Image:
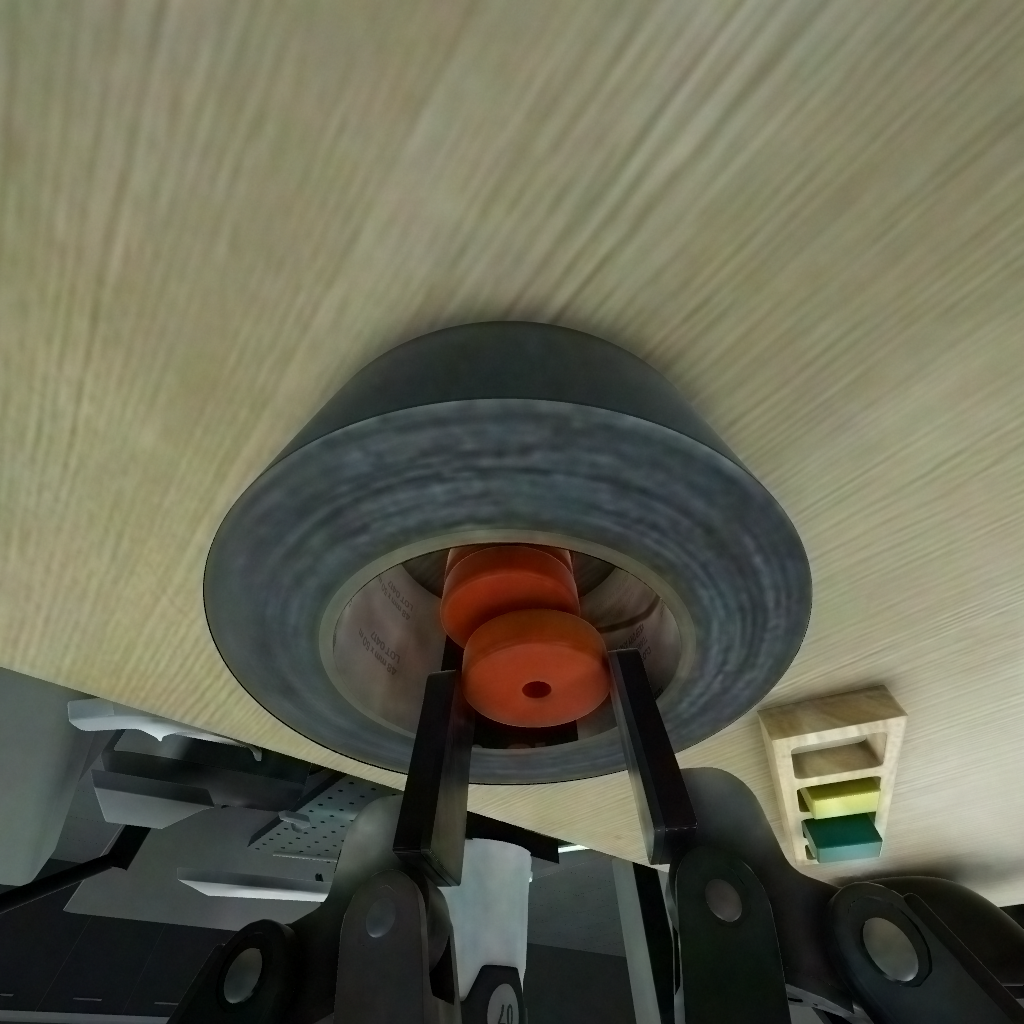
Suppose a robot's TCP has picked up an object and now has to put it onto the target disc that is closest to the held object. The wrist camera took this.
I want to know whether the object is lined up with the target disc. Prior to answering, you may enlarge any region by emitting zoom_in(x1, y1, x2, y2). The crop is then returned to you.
zoom_in(410, 530, 780, 900)
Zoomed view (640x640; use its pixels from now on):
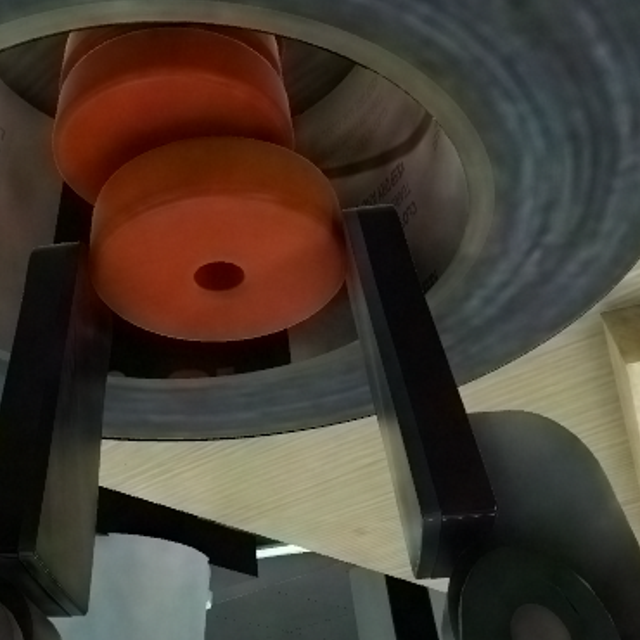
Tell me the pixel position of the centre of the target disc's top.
(173, 159)
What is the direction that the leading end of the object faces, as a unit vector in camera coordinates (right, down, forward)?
[-0.01, -0.57, 0.82]
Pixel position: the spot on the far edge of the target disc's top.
(176, 230)
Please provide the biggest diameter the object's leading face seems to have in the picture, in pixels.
243
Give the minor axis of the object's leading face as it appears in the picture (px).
152
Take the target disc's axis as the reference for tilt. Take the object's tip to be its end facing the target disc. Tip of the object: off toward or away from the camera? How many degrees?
Away, 2°
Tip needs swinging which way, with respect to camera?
Toward the camera.
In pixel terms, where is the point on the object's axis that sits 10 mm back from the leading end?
(219, 274)
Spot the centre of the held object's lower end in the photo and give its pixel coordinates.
(215, 214)
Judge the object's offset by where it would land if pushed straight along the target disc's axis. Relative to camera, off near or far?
Far
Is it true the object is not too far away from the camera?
No
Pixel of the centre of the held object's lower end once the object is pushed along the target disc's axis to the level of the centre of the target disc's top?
(214, 188)
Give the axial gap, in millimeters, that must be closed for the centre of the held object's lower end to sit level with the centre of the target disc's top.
4.6 mm
